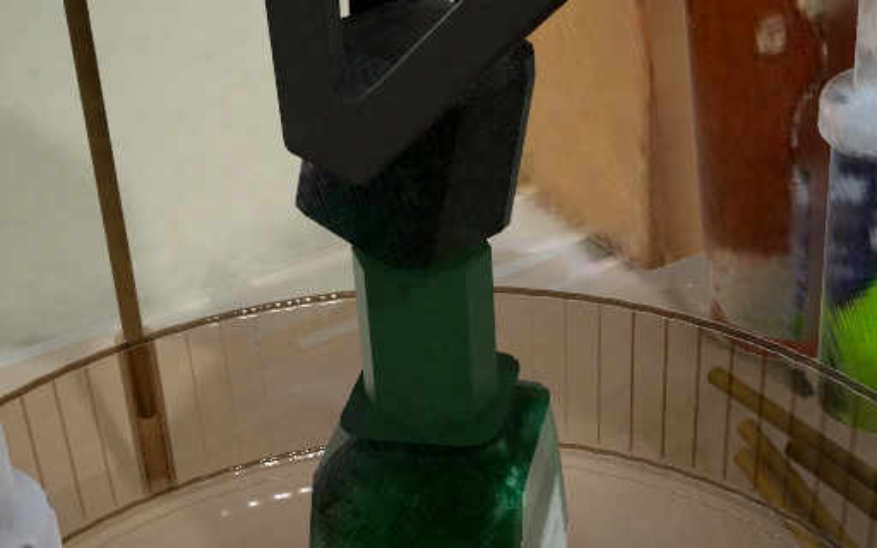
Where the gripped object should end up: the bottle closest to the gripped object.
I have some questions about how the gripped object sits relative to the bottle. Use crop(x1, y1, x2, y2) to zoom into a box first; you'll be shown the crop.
crop(120, 40, 480, 400)
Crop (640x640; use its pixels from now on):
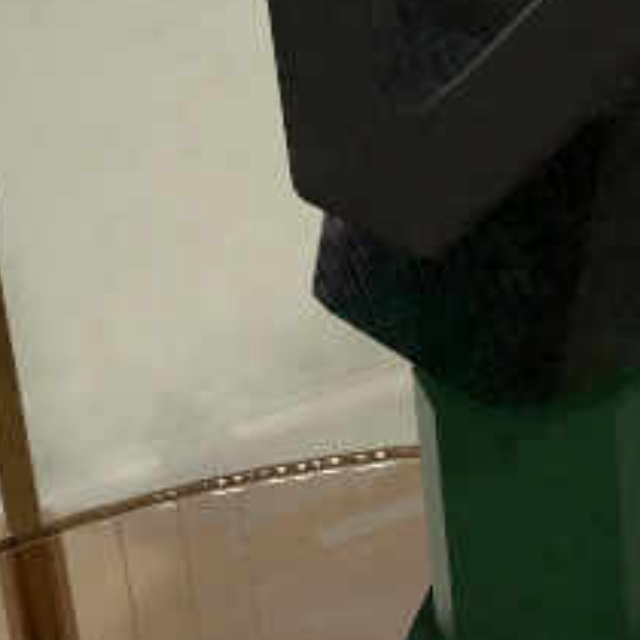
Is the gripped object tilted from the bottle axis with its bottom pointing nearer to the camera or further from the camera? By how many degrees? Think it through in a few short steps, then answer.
If it were straight, the gripped object would be seen about 62° from end-on
It's seen about 59° from end-on
Its top leans 62 - 59 = 3° nearer to the camera, so its bottom points further from the camera
Answer: 3 deg further
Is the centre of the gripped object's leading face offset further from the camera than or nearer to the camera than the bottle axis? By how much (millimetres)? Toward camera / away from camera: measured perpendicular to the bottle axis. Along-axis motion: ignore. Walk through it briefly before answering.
Bottom at [504, 302], bottle at [535, 367]
Gap along the axis ≈ 6.5 mm
Pushed straight on, it lands at [508, 362]
Its miss has a component of 7.1 px further from the camera
Scale that way ≈ 5.06 px/mm
Offset = 7.1 / 5.06 = 1.4 mm
Answer: 1.4 mm further
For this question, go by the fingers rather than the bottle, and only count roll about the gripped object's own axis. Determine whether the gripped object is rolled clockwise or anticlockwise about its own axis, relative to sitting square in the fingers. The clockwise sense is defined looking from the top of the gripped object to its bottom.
Clockwise
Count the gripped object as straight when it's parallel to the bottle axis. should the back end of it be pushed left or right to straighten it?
left
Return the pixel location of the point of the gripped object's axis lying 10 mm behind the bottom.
[519, 212]
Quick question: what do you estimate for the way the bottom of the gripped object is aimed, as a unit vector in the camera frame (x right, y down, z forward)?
[-0.15, 0.83, 0.54]
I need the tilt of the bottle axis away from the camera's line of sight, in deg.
61
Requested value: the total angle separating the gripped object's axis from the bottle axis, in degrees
13
